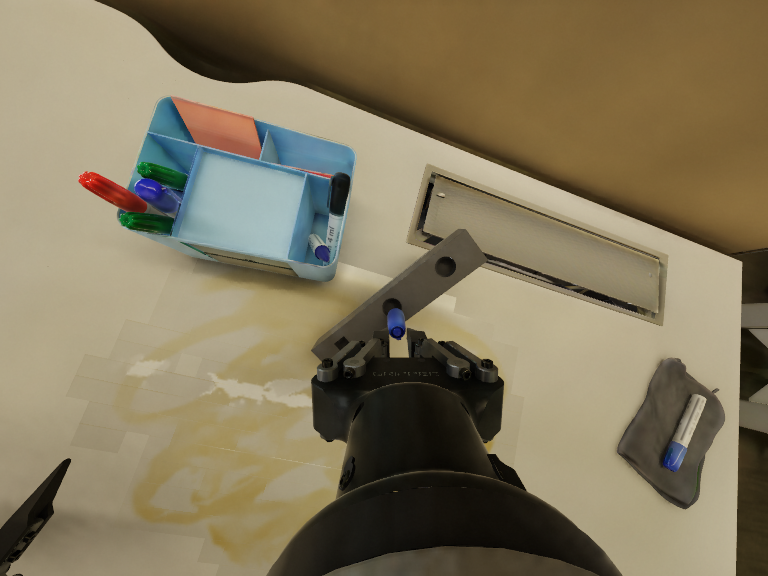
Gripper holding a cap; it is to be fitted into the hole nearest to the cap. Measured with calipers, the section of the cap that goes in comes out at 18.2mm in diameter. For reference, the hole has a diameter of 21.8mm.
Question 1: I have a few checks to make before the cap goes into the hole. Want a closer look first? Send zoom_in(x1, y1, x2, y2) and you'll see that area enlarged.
zoom_in(330, 260, 430, 360)
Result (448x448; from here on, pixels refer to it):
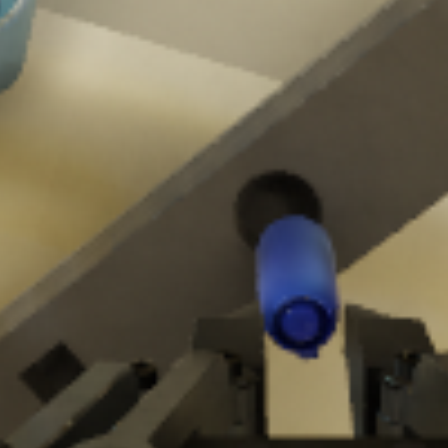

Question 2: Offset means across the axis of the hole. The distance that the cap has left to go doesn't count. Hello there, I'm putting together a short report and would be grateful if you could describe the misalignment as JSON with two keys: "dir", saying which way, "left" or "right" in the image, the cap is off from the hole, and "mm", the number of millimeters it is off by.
{"dir": "right", "mm": 4.0}

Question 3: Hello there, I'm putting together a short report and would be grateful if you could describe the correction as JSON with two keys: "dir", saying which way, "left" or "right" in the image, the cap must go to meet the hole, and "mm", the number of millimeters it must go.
{"dir": "left", "mm": 4.0}

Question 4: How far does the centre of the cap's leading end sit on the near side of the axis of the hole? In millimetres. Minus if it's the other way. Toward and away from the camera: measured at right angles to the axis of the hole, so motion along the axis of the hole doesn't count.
-8.6

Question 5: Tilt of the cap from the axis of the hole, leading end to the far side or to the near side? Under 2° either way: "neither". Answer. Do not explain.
neither

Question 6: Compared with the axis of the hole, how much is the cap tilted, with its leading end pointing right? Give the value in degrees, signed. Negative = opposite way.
-1

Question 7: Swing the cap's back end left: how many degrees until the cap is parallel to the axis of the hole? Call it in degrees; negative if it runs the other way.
1

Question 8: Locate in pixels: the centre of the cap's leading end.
(294, 250)

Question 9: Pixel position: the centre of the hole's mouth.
(277, 214)

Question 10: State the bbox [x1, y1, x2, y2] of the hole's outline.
[232, 171, 321, 255]

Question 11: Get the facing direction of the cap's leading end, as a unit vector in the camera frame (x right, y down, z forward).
[0.01, -0.24, 0.97]

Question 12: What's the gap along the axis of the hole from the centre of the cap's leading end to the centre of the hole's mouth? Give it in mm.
Hard to tell from this far: roughly 0 to 8 mm. A closer look would settle it.

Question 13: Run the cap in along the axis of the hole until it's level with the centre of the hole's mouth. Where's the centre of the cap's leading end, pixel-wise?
(294, 247)
